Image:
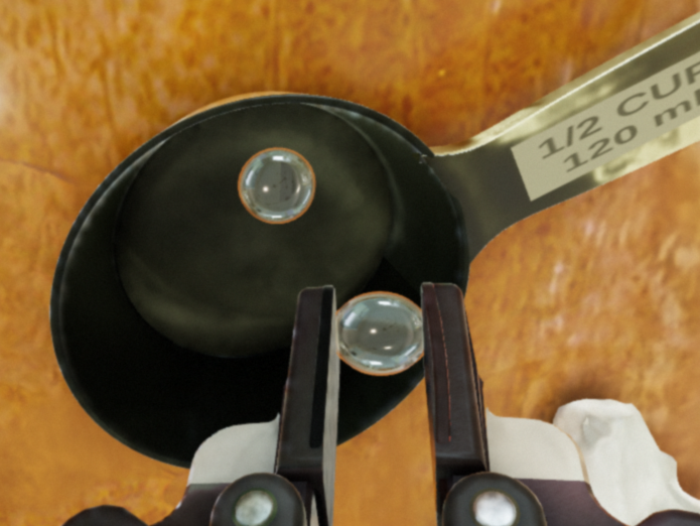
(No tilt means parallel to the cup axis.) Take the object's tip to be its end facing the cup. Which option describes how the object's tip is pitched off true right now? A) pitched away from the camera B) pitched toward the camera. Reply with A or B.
B

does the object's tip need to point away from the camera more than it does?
yes

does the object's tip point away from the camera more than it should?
no

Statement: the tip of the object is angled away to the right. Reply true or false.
true

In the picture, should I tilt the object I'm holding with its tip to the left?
Yes

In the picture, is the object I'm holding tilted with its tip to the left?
No

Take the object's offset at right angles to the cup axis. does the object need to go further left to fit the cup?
yes

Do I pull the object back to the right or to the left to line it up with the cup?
left
